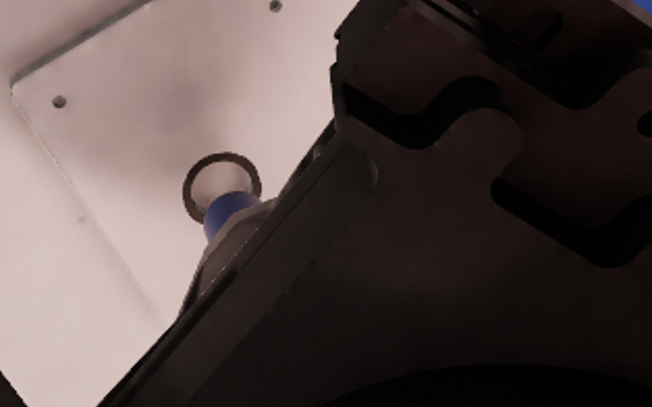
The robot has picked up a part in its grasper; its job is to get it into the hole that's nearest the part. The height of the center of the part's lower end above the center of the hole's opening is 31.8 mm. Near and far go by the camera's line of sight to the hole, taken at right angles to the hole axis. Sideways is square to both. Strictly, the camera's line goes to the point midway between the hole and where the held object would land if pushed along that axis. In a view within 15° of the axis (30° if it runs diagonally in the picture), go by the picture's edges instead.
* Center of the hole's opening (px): [222, 191]
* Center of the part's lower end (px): [236, 223]
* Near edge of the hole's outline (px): [208, 164]
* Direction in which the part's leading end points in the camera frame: [-0.12, -0.18, 0.98]
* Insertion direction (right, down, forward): [-0.16, -0.25, 0.96]
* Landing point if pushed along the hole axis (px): [214, 177]
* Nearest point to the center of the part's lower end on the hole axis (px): [245, 237]
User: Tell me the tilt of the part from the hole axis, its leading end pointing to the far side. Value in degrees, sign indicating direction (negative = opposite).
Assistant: 4.3
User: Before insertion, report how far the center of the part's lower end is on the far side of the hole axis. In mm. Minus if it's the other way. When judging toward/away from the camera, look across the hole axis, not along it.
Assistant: -4
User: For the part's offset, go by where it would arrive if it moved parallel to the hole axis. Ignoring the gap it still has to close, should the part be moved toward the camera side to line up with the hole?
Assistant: No
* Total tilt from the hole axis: 4.3°
